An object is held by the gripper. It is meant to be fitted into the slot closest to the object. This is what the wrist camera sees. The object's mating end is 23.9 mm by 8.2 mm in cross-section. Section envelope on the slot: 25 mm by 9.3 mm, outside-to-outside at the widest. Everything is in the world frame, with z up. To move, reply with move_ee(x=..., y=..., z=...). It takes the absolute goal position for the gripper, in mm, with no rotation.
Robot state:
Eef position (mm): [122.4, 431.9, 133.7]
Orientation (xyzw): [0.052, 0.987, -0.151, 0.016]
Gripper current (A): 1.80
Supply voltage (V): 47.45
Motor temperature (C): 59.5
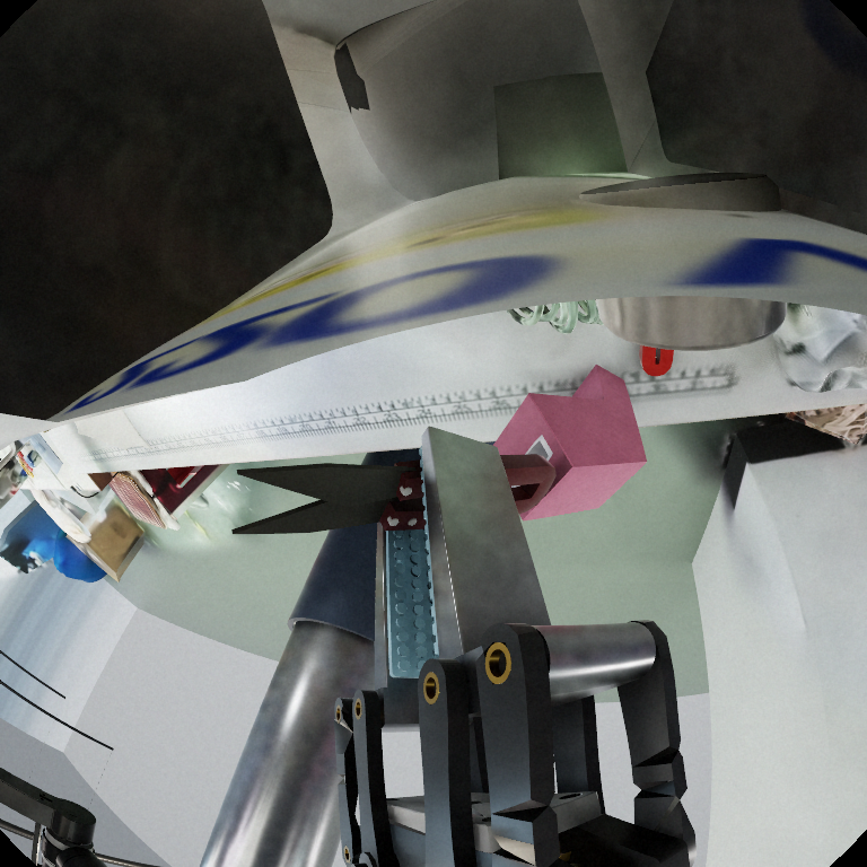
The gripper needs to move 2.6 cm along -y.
move_ee(x=122.4, y=405.9, z=133.7)
